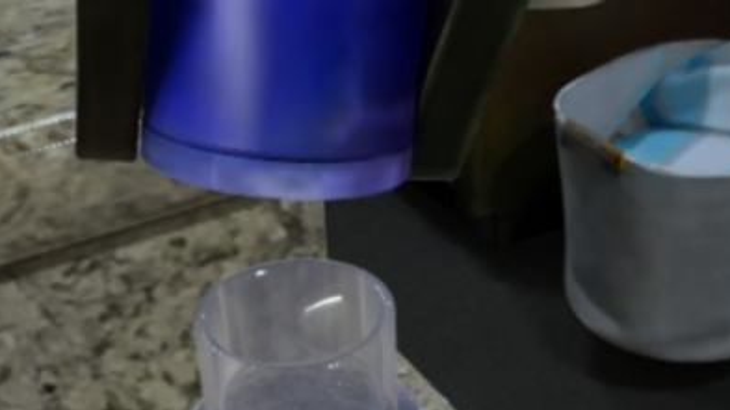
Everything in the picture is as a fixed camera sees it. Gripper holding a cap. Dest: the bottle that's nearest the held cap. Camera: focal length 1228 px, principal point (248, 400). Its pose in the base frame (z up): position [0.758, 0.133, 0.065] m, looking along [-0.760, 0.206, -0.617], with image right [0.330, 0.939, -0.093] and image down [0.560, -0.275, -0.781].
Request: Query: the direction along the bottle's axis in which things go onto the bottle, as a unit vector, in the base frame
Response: [0.00, 0.00, -1.00]
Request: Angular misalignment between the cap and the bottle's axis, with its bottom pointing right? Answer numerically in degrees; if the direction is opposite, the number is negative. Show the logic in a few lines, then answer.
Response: Bottom at (274, 160)
10 mm back along its center line: (282, 72)
If it were straight, that would be at (267, 78)
The difference has a component of 15.2 px right
At about 9.13 px/mm, that's 15.2 / 9.13 = 1.7 mm
Its rear end leans asin(1.7 / 10) = 10° that way, so its bottom points left
Answer: -10
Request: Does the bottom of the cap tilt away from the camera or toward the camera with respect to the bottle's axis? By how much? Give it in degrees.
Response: Toward, 12°
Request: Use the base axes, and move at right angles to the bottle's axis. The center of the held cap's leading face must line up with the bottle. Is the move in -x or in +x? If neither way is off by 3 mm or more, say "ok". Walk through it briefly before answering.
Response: Move right ≈ 0.6 mm, along [0.31, 0.95, 0.00]
Move away from the camera ≈ -0.3 mm, along [-0.95, 0.31, 0.00]
x: 0.6 × 0.31 + -0.3 × -0.95 = 0.5 mm
Answer: ok
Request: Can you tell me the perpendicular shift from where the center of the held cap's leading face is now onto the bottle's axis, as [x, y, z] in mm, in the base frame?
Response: [0.4, 0.5, 0.0]
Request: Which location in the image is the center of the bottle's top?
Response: (293, 312)
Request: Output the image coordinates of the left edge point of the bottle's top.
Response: (191, 321)
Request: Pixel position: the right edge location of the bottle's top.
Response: (395, 303)
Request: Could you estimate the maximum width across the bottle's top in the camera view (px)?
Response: 203 px
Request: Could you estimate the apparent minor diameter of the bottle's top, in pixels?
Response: 114 px
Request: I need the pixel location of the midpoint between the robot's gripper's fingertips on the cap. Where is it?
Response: (269, 109)
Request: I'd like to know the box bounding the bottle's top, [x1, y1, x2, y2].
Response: [192, 258, 395, 373]
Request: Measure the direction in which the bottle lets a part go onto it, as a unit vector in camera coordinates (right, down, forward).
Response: [0.09, 0.78, 0.62]
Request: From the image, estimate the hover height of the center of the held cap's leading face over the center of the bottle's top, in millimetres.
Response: 20.8 mm
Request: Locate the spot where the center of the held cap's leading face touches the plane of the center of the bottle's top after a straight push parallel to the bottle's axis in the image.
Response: (288, 311)
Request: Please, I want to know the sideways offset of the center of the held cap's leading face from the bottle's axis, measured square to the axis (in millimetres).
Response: 0.6 mm
